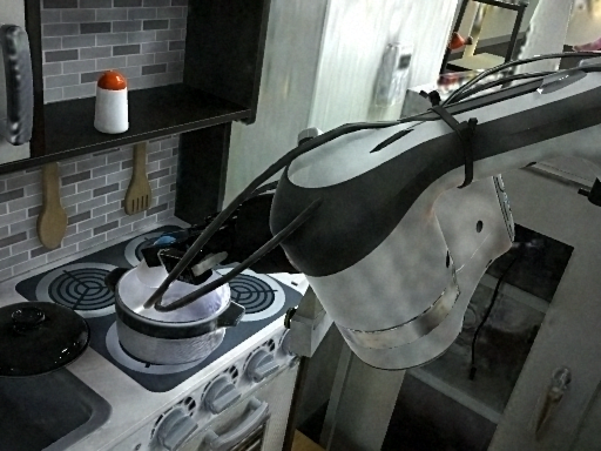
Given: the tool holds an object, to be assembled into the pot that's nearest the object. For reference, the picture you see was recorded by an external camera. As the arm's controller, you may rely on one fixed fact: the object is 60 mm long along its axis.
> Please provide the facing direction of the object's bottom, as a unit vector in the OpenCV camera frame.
[-0.52, 0.63, 0.57]
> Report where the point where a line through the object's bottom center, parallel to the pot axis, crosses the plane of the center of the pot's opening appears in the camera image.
[149, 282]
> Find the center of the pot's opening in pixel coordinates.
[174, 288]
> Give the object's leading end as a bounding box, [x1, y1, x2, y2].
[135, 263, 164, 288]
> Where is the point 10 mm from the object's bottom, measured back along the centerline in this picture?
[153, 270]
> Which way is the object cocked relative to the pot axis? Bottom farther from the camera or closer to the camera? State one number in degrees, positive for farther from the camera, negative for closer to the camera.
17
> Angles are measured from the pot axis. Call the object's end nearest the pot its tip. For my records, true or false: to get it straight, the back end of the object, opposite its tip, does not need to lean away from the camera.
False
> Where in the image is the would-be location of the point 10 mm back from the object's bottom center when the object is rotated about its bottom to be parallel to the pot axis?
[150, 268]
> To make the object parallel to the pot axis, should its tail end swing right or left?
left
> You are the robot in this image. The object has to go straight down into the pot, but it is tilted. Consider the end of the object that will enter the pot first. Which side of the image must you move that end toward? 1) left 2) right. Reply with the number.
2
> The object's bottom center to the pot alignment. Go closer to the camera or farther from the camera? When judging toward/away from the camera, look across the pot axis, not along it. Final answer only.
closer
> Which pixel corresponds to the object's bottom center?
[150, 275]
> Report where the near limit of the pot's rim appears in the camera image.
[173, 321]
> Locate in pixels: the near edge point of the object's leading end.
[147, 287]
